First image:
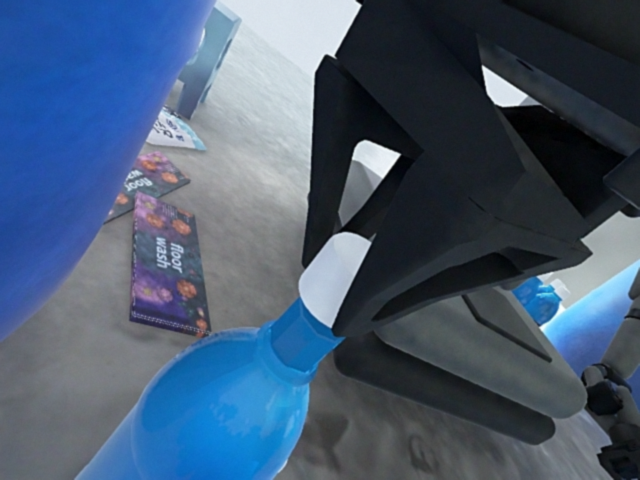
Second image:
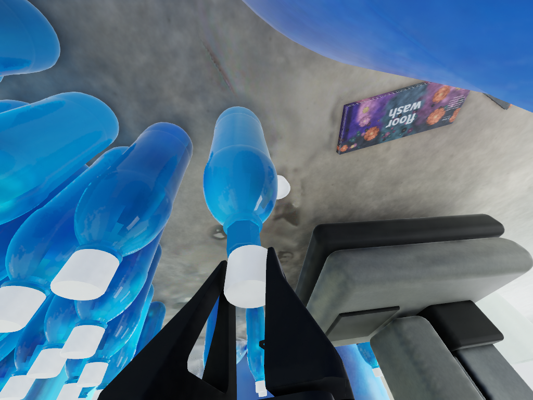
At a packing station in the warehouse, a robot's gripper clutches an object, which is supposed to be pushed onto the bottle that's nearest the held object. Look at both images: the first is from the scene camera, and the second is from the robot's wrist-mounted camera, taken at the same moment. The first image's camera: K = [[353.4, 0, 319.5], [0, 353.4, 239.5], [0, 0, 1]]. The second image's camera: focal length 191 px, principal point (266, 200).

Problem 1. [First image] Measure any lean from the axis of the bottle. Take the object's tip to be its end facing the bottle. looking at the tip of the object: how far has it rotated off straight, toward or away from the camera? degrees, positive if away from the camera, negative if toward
+7°

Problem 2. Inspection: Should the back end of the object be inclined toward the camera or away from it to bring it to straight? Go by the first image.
The back end should be inclined 7° away from the camera.

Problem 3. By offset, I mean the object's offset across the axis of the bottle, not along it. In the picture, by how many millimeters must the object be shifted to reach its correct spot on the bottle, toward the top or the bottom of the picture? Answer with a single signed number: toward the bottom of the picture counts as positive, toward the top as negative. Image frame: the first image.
+2.9 mm

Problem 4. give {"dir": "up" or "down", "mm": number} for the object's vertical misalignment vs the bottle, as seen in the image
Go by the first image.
{"dir": "up", "mm": 2.9}

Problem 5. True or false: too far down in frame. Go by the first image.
False

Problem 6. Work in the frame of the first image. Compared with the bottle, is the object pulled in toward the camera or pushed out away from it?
Pushed out

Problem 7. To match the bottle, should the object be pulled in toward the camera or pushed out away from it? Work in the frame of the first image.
Pulled in
